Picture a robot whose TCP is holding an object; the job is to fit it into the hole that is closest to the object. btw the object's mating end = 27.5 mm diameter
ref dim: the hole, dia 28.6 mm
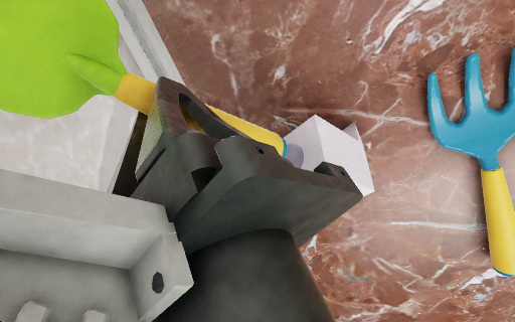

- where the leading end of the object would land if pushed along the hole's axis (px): (285, 160)
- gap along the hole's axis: 10.8 mm
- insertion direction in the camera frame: [0.76, 0.32, 0.56]
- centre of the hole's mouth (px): (288, 162)
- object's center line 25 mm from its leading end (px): (245, 142)
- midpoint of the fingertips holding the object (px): (161, 96)
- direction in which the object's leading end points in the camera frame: [0.75, 0.32, 0.57]
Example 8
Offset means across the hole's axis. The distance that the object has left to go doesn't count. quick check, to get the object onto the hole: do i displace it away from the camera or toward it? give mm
toward the camera, 3.7 mm
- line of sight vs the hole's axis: 50°
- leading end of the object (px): (273, 155)
